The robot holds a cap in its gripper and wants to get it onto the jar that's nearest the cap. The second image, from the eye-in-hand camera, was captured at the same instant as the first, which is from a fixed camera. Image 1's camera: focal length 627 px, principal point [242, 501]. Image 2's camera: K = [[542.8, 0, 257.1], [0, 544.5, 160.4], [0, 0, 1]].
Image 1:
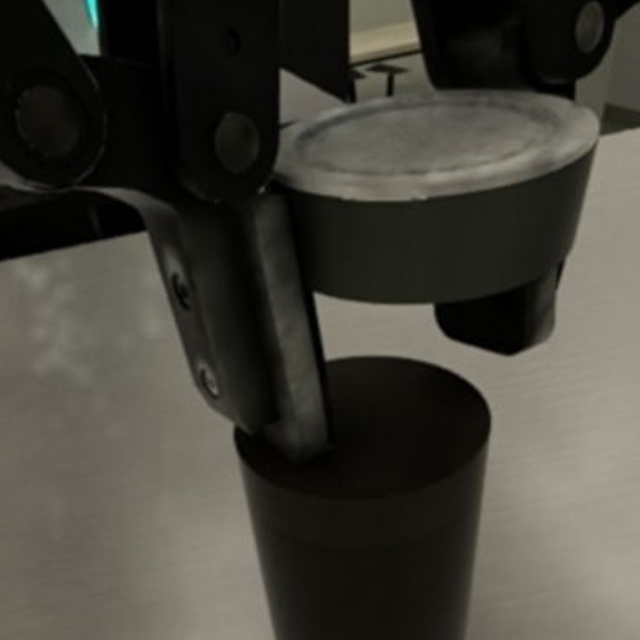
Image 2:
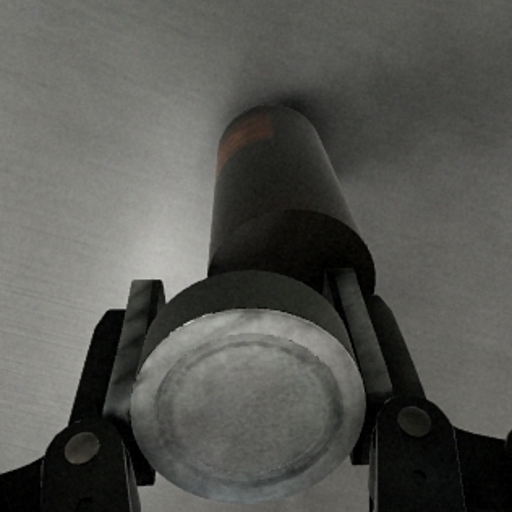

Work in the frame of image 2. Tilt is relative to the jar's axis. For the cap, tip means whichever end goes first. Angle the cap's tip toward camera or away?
toward
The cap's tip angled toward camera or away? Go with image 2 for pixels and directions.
away
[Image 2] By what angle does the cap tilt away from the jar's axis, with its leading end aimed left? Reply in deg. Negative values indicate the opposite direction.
0
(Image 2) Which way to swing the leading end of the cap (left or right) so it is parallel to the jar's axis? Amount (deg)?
0 degrees
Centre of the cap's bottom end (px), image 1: [414, 235]
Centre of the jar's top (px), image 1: [356, 417]
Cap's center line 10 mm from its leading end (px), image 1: [418, 157]
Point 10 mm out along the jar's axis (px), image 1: [353, 361]
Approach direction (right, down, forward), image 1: [0.16, 0.75, 0.64]
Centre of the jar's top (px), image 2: [291, 286]
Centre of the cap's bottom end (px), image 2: [247, 364]
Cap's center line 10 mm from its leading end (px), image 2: [248, 401]
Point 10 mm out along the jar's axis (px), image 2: [296, 312]
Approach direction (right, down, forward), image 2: [-0.04, -0.37, 0.93]
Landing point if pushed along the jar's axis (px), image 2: [244, 287]
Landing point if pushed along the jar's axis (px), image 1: [411, 391]
